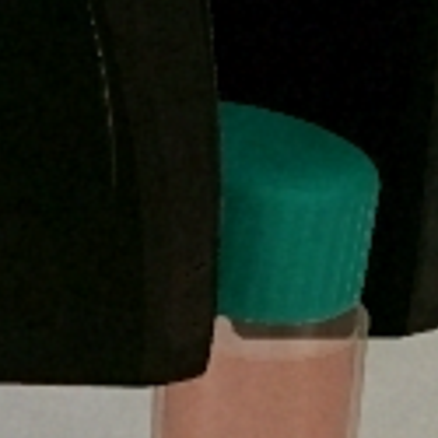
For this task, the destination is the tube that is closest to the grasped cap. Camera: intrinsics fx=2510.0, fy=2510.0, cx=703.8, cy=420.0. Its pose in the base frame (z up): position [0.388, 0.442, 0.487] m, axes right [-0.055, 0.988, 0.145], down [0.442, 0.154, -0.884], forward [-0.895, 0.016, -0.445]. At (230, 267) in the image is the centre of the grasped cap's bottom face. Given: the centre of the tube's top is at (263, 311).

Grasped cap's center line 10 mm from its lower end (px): (254, 151)
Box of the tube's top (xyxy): [155, 267, 369, 359]
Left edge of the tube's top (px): (154, 303)
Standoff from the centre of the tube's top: 2.4 mm
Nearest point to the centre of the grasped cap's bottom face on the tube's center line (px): (265, 284)
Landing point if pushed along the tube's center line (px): (228, 294)
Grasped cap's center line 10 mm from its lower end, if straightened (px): (237, 151)
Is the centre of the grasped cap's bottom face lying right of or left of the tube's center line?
Left
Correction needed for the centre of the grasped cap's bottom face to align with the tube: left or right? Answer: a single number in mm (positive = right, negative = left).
2.9
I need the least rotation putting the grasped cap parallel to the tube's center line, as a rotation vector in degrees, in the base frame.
[7, 4, 0]
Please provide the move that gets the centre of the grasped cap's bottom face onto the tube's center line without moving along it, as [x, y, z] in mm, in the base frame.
[2.2, 3.3, 0.0]
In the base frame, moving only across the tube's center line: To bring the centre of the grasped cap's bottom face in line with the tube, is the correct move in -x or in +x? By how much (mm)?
2.2 mm +x
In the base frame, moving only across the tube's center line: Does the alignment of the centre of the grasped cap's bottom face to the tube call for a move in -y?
No
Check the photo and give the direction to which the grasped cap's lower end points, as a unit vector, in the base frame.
[0.07, -0.12, -0.99]
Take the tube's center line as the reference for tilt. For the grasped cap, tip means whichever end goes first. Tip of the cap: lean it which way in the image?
Right
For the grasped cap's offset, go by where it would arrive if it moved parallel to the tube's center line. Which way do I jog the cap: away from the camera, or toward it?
toward
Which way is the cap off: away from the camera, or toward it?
away
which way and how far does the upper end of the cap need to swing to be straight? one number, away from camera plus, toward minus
-2.5°
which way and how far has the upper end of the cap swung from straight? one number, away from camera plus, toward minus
+2.5°
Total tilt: 7.7°
